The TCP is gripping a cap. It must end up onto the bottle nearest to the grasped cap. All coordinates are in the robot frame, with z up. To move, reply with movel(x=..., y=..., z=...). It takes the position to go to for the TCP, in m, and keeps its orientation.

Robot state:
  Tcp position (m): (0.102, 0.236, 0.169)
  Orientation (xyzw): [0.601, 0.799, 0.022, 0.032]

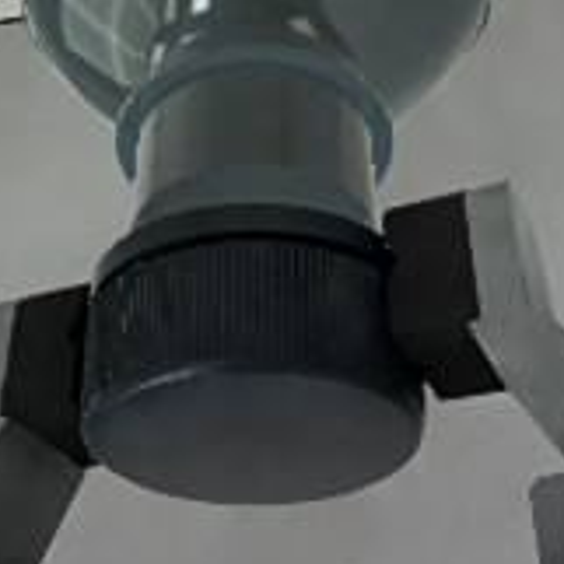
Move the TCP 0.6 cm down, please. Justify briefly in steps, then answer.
Now at (0.102, 0.236, 0.169)
Move by (0.000, 0.000, -0.006)
x: 0.102 + 0.000 = 0.102
y: 0.236 + 0.000 = 0.236
z: 0.169 - 0.006 = 0.163
Answer: movel(x=0.102, y=0.236, z=0.163)
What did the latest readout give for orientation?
[0.601, 0.799, 0.022, 0.032]
